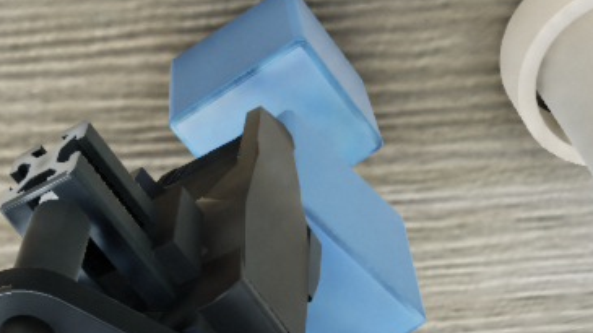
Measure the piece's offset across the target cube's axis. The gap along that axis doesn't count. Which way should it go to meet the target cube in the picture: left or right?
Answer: Right
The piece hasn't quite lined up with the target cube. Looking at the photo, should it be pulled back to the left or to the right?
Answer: It should be pulled back to the right.
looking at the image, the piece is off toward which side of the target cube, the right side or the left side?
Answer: the left side
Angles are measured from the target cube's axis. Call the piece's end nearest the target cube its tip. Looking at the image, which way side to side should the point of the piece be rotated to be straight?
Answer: Left
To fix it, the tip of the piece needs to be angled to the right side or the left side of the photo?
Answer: It needs to be angled to the left side.
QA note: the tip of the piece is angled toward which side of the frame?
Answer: Right
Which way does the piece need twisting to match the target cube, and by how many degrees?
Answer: Clockwise, 6.1°
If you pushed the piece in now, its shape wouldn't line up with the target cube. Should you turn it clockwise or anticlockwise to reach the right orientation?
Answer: Turn it clockwise.
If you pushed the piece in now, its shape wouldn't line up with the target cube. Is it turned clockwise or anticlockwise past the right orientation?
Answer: It's turned anticlockwise past it.
